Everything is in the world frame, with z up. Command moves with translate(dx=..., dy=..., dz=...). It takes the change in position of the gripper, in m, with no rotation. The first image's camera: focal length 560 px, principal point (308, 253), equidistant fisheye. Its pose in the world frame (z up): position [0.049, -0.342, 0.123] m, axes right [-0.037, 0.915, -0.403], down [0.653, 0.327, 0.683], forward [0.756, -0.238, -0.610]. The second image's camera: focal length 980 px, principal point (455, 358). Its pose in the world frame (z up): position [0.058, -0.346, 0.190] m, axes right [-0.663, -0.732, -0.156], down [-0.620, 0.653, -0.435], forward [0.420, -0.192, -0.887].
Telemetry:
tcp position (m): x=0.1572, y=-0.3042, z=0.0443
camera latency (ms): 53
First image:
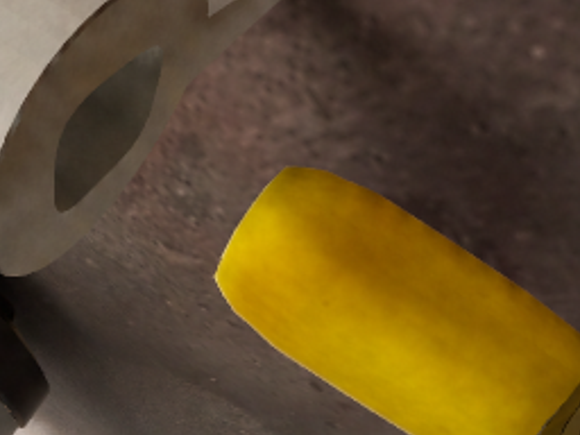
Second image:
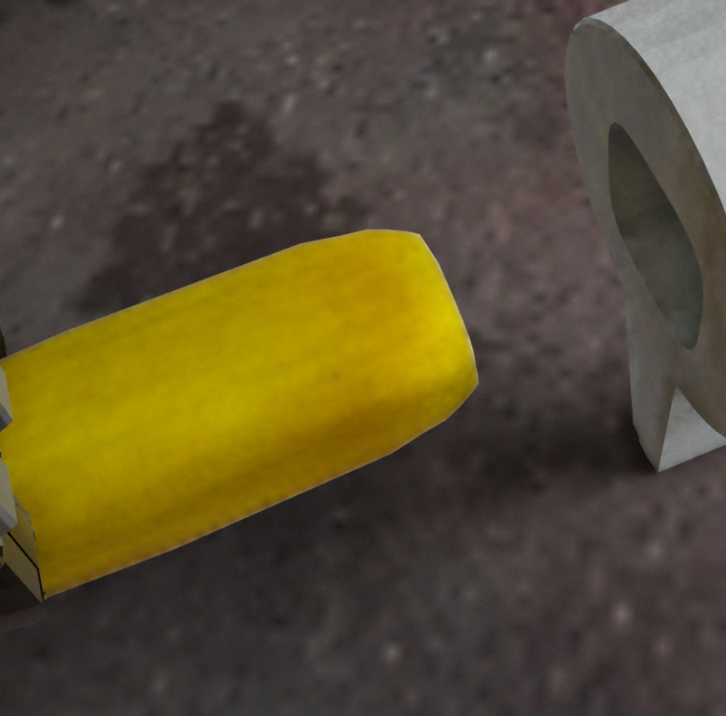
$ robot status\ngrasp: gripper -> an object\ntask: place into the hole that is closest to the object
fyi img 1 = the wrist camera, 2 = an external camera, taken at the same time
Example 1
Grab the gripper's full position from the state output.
x=0.1572, y=-0.3042, z=0.0443
